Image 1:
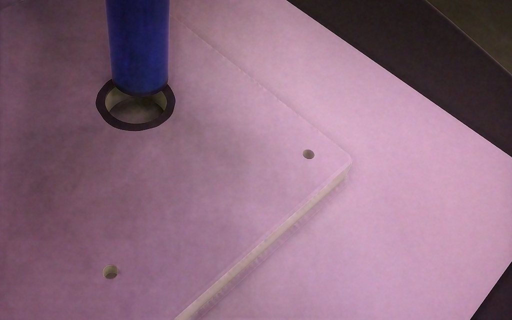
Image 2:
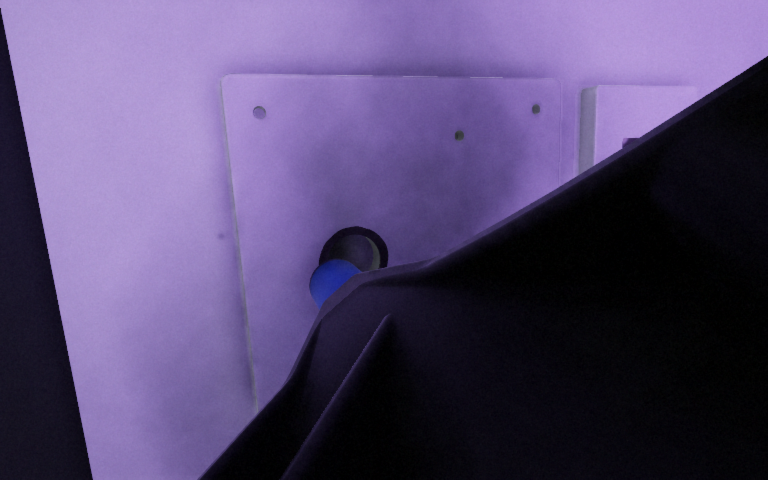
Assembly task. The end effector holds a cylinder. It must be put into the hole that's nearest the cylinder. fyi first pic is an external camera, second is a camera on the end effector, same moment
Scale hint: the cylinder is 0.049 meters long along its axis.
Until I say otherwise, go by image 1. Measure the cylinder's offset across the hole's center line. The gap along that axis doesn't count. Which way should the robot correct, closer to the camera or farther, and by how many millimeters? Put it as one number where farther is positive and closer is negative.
-8.8 mm
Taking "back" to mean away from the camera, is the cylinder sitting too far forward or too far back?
too far back
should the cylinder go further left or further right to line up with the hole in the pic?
further left
